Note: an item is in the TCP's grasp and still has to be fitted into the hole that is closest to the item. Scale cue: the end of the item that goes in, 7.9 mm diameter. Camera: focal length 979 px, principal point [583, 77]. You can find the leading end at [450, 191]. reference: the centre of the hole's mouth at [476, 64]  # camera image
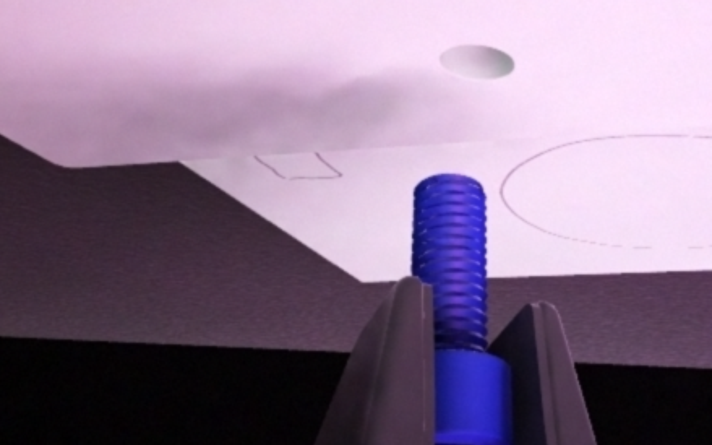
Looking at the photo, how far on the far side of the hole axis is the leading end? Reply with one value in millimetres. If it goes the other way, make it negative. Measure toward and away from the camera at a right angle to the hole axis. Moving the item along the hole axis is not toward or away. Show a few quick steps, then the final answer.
Leading end at [450, 191], hole at [476, 64]
Gap along the axis ≈ 17.2 mm
Pushed straight in, it lands at [463, 54]
Its miss has a component of 8.4 px nearer to the camera
Scale that way ≈ 3.96 px/mm
Offset = 8.4 / 3.96 = 2.1 mm
Answer: -2.1

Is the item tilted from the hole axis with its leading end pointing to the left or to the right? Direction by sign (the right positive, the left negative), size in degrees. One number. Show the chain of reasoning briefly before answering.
Leading end at [450, 191]
20 mm back along its center line: [447, 371]
If it were straight, that would be at [431, 379]
The difference has a component of 15.0 px to the right
At about 10.18 px/mm, that's 15.0 / 10.18 = 1.5 mm
Its back end leans asin(1.5 / 20) = 4° that way, so its leading end points to the left
Answer: -4

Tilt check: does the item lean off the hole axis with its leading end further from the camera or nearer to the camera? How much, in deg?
Further, 9°

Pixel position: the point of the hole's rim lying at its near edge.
[478, 46]

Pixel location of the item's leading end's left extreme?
[413, 191]

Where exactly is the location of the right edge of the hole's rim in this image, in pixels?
[513, 67]

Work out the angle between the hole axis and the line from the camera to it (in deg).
62°

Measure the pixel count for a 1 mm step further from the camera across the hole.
3.9

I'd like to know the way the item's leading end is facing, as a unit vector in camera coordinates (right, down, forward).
[-0.07, -0.81, 0.59]
